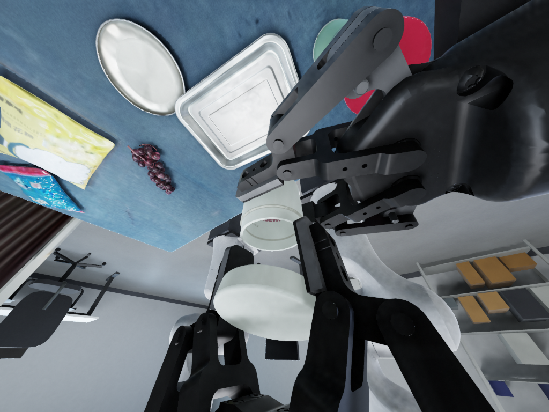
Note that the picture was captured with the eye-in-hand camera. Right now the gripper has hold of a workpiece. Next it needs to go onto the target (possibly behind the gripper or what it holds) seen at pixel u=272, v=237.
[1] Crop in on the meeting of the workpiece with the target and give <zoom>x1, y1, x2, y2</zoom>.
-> <zoom>220, 150, 390, 320</zoom>
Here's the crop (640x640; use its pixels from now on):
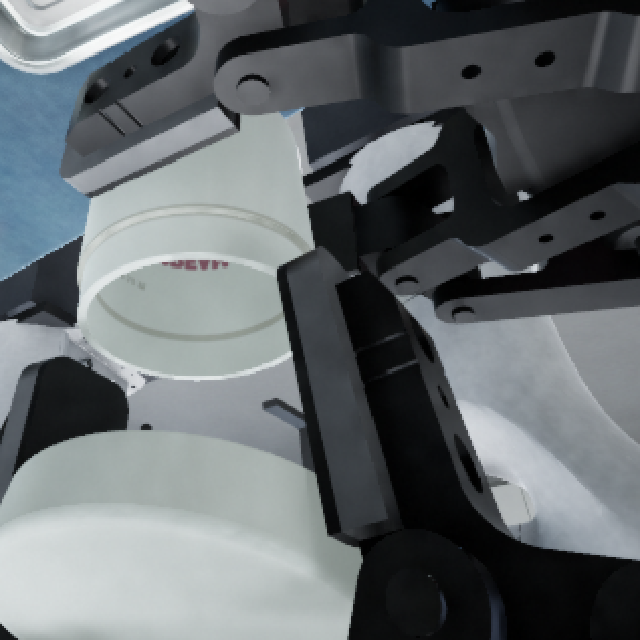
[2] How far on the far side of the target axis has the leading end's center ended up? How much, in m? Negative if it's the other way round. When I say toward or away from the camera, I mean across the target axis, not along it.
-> -0.0081
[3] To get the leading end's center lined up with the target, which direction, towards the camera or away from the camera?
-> Away
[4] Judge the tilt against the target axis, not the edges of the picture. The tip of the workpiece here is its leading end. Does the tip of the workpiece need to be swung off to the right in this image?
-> No.
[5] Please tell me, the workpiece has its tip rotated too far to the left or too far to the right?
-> Too far to the right.
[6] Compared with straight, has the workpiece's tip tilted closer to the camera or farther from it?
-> Farther from the camera.
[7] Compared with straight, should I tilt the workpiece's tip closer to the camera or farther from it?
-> Closer to the camera.
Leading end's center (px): (194,550)
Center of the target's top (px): (197,327)
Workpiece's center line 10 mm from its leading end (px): (180,632)
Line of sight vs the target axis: 59°
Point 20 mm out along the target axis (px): (196,431)
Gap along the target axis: 0.0398 m
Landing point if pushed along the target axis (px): (198,303)
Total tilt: 16°
